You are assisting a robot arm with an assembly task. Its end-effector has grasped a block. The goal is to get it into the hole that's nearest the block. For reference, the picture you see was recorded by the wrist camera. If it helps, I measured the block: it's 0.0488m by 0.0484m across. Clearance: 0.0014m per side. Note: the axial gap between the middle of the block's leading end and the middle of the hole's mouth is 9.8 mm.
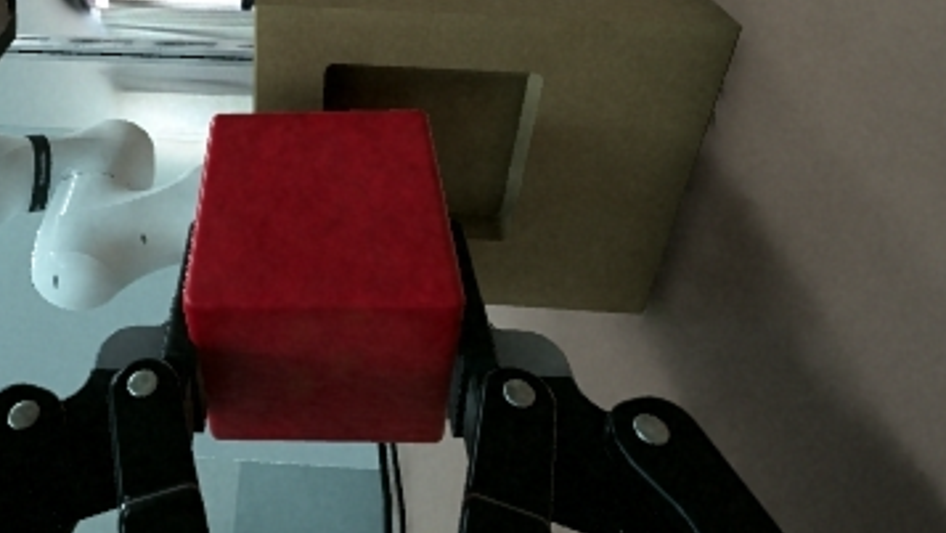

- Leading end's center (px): (320, 183)
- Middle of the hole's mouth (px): (421, 157)
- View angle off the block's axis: 47°
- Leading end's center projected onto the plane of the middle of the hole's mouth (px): (320, 158)

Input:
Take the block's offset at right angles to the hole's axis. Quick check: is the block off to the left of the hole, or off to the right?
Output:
It's off to the left.

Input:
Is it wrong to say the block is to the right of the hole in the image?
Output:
Yes

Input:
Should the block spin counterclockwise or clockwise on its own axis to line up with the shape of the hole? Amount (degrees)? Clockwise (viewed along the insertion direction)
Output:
Clockwise, 4°

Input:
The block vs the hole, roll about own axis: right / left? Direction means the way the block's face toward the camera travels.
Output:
Left

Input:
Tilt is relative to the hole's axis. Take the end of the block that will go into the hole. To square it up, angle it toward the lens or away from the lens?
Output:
Away from the lens

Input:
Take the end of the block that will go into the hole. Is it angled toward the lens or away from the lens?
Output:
Toward the lens
